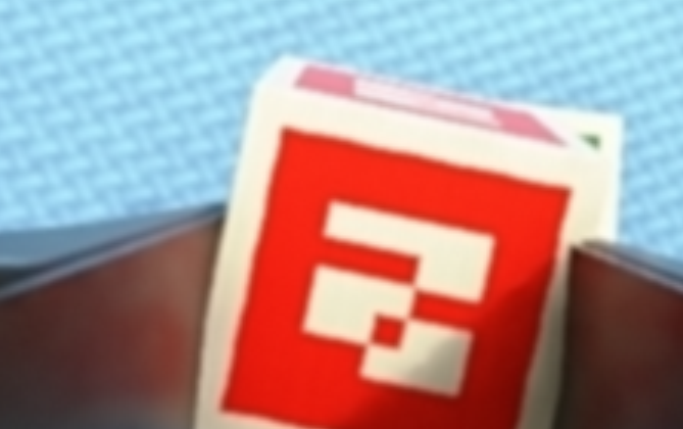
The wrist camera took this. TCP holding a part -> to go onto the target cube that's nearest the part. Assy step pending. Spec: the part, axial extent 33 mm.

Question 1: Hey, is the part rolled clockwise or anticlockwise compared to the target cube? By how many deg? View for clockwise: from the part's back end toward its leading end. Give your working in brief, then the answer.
Across its leading end, its midline runs from [253, 188] to [520, 247]
Matched to the target cube, that would run from [251, 202] to [522, 233]
So it's rolled about 6° clockwise
=> clockwise, 6°

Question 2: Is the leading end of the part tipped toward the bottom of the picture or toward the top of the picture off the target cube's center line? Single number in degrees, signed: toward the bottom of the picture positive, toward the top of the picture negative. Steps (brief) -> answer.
Leading end at [387, 218]
30 mm back along its center line: [394, 291]
If it were straight, that would be at [444, 215]
The difference has a component of 76.4 px toward the bottom of the picture
At about 11.04 px/mm, that's 76.4 / 11.04 = 6.9 mm
Its back end leans asin(6.9 / 30) = 13° that way, so its leading end points toward the top of the picture
=> -13

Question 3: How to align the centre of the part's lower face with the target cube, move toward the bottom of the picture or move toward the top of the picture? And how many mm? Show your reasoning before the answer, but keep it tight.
Leading end at [387, 218], target cube at [505, 219]
Gap along the axis ≈ 20.0 mm
Pushed straight on, it lands at [361, 219]
Its miss has a component of 0.5 px toward the bottom of the picture
Scale that way ≈ 7.31 px/mm
Offset = 0.5 / 7.31 = 0.1 mm
=> up, 0.1 mm

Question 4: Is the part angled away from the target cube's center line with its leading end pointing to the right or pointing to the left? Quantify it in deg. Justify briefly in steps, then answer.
Leading end at [387, 218]
30 mm back along its center line: [394, 291]
If it were straight, that would be at [444, 215]
The difference has a component of 48.3 px to the left
At about 10.61 px/mm, that's 48.3 / 10.61 = 4.6 mm
Its back end leans asin(4.6 / 30) = 9° that way, so its leading end points to the right
=> right, 9°

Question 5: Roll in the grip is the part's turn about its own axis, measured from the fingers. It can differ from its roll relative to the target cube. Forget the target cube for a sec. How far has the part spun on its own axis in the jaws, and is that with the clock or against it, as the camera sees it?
8 degrees with the clock

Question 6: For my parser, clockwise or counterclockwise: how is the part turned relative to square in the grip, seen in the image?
clockwise
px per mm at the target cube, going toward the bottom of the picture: 7.2
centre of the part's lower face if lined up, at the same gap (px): [551, 217]
